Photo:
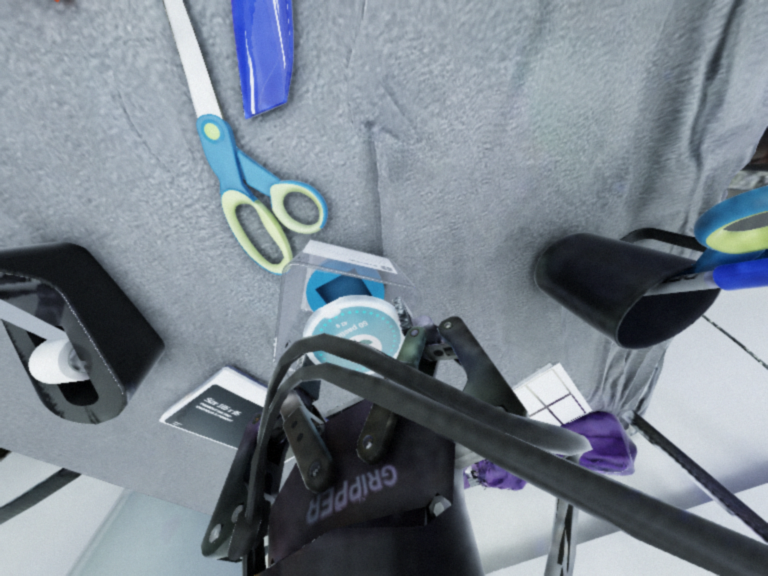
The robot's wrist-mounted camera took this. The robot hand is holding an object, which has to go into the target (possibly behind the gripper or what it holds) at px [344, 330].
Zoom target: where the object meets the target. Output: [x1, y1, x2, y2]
[150, 190, 470, 510]
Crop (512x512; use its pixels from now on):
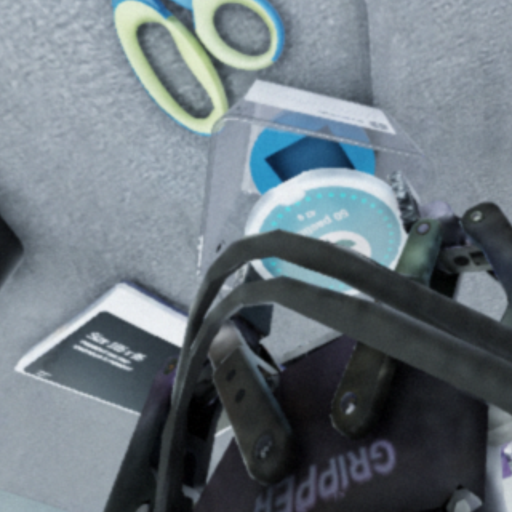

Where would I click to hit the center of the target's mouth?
[311, 225]

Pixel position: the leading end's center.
[330, 237]

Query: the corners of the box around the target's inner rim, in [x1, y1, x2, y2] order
[198, 116, 434, 300]

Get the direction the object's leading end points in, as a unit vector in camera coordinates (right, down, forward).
[-0.14, -0.49, 0.86]

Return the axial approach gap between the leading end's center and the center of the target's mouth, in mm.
8.0

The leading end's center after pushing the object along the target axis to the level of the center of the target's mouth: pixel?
[330, 226]

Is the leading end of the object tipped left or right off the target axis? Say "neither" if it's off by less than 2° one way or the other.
neither

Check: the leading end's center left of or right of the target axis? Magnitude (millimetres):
9.5 mm right

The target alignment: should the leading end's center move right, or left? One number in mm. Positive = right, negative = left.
-9.5
